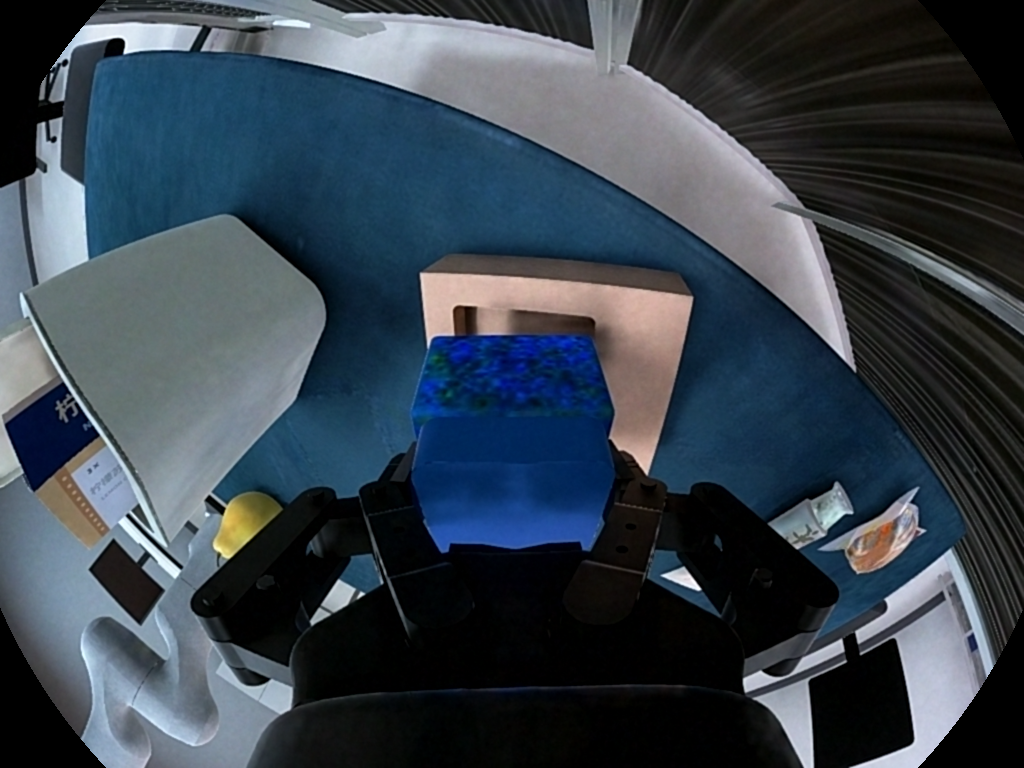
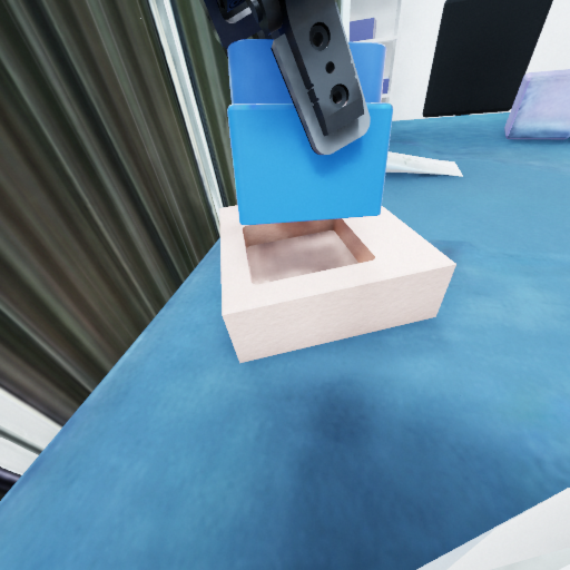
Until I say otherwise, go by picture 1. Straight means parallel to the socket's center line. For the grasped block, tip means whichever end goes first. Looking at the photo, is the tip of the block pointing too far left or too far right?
It's pointing too far left.
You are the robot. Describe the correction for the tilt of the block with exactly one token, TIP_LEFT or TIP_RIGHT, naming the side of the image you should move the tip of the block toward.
TIP_RIGHT
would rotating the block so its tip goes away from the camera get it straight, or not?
yes
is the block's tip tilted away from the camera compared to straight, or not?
no
